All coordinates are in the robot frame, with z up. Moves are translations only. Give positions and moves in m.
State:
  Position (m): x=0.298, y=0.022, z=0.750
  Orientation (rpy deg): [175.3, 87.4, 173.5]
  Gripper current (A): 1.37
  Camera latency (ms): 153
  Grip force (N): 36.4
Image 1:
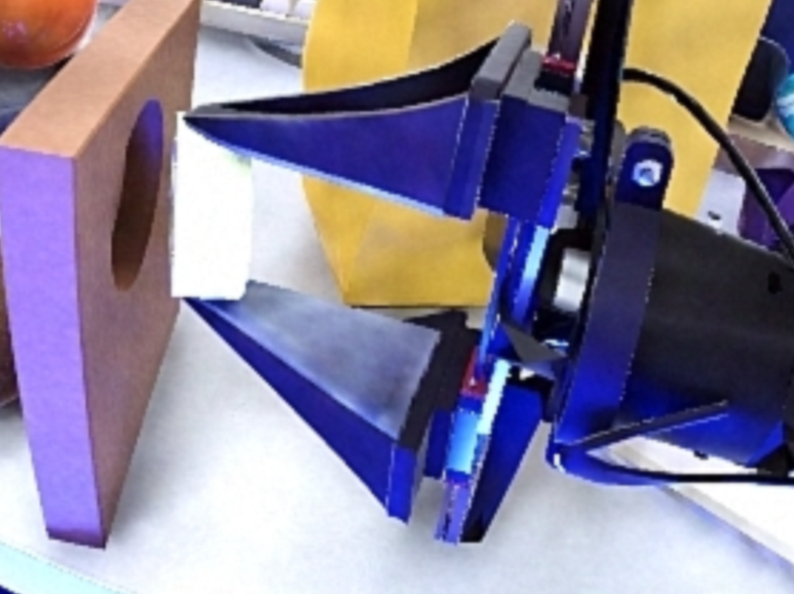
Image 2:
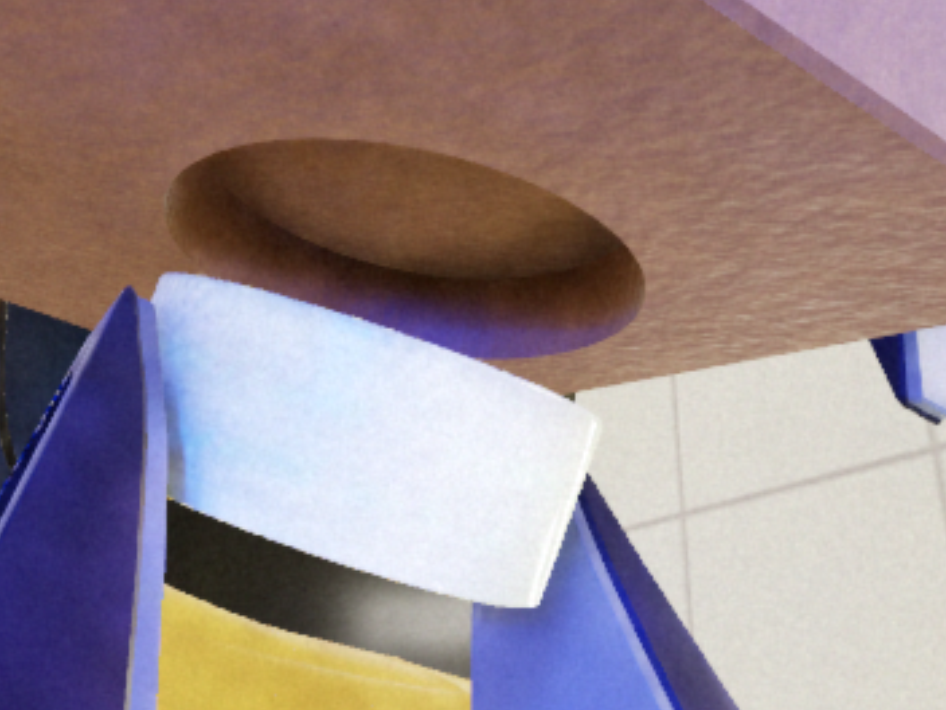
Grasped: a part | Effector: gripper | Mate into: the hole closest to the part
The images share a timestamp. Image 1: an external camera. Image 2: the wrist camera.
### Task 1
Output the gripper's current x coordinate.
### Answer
0.298 m
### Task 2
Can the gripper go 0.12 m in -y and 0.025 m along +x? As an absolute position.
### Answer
x=0.323, y=-0.098, z=0.750
